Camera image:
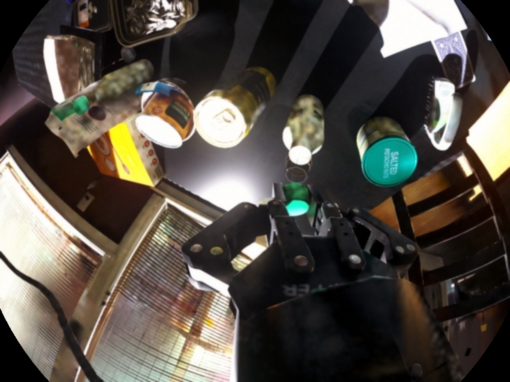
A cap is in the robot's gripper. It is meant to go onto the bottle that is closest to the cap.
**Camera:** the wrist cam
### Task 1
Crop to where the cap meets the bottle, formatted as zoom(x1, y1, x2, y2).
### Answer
zoom(250, 140, 350, 240)
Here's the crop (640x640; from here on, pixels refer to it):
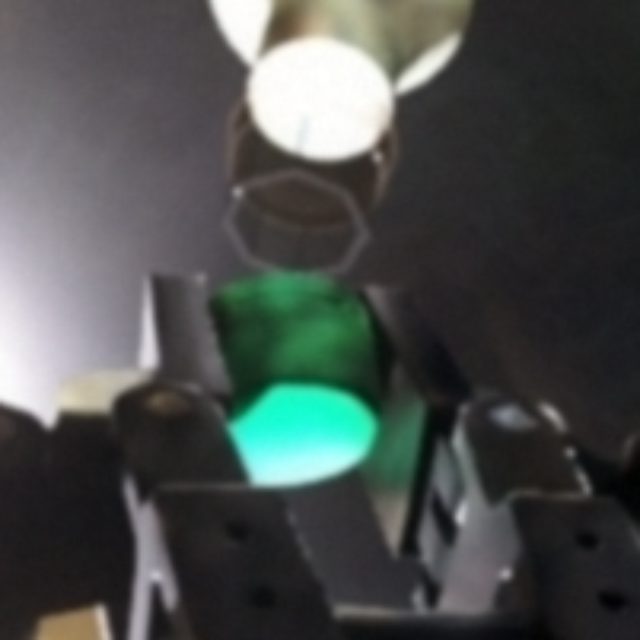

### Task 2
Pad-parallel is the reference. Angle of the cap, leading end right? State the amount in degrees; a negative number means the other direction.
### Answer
0.1

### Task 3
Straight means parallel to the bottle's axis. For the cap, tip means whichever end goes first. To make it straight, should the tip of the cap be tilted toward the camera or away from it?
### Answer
The tip should be tilted 3.6° away from the camera.

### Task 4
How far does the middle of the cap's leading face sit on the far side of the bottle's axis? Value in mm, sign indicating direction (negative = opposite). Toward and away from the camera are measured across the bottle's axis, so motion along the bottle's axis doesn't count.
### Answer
10.8

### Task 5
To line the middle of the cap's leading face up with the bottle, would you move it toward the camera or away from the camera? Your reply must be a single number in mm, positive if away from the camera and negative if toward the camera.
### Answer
-10.8
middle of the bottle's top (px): (294, 227)
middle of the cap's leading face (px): (279, 331)
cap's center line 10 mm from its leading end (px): (285, 390)
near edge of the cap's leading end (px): (293, 272)
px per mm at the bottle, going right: 7.2
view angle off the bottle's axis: 41.8°
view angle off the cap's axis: 51.6°

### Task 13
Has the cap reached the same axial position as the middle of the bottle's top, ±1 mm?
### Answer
no
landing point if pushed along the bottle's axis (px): (289, 283)
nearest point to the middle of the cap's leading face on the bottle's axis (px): (284, 276)
